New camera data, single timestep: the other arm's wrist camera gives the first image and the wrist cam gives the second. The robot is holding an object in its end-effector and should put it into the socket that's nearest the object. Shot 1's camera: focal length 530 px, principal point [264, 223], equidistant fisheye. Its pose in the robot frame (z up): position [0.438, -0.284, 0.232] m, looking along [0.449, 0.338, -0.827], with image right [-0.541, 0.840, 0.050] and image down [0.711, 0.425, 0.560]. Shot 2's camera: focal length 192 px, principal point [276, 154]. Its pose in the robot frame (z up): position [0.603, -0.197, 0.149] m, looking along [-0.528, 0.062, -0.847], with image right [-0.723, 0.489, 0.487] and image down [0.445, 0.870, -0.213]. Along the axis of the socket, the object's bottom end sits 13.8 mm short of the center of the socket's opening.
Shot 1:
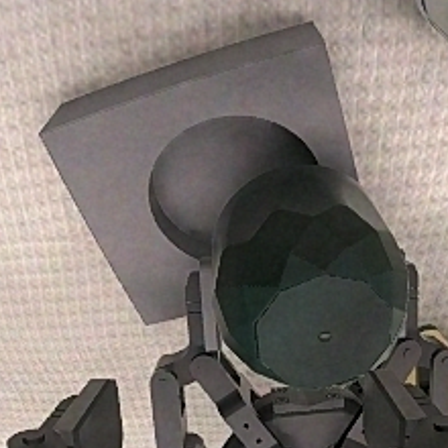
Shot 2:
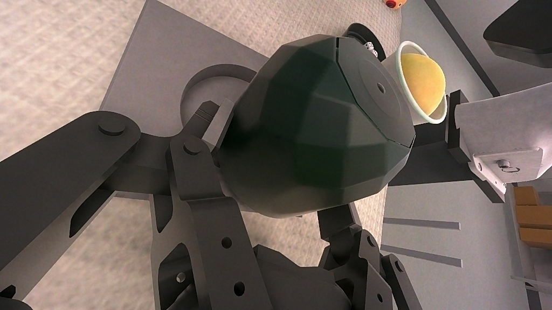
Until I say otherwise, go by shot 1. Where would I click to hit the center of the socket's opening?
[236, 197]
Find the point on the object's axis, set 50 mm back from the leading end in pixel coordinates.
[316, 309]
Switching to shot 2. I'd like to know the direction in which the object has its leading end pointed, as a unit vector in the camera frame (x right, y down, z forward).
[-0.55, 0.36, 0.75]
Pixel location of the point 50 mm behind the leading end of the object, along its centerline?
[343, 111]
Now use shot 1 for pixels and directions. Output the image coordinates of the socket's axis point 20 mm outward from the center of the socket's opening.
[236, 223]
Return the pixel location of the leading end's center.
[300, 247]
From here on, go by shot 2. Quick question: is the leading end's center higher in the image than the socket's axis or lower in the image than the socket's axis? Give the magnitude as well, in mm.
Lower, 27.1 mm
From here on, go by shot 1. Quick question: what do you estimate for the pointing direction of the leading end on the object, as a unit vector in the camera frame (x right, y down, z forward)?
[-0.06, -0.40, 0.92]
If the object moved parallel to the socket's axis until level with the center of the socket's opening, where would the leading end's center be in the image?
[296, 229]
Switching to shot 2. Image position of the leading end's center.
[277, 154]
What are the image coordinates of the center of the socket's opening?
[244, 116]
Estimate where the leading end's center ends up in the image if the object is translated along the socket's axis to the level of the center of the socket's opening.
[267, 158]
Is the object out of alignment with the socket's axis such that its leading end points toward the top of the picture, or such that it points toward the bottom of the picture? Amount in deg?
Down, 9.6°
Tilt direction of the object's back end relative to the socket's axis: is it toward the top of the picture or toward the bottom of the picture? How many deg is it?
Up, 9.6°
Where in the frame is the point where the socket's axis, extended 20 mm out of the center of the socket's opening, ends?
[256, 103]
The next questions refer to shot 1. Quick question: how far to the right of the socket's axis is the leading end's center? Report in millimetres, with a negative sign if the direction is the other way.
25.2
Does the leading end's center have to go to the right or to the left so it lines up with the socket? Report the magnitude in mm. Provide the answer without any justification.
Left, 25.2 mm
